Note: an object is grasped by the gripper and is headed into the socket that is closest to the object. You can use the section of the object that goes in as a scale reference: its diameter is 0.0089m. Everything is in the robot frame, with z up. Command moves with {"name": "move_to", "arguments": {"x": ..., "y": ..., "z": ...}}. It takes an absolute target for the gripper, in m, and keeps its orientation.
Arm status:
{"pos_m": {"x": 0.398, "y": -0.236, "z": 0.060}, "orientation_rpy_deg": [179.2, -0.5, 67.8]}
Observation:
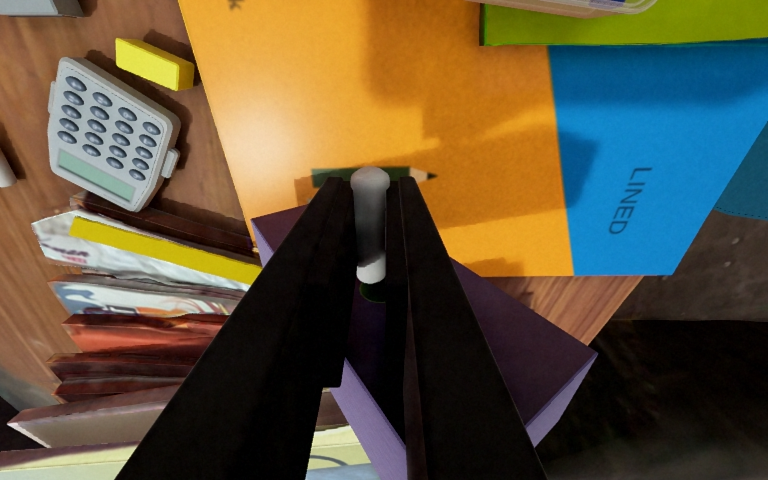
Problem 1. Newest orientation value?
[179.2, -0.5, 67.8]
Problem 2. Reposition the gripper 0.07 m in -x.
{"name": "move_to", "arguments": {"x": 0.328, "y": -0.236, "z": 0.060}}
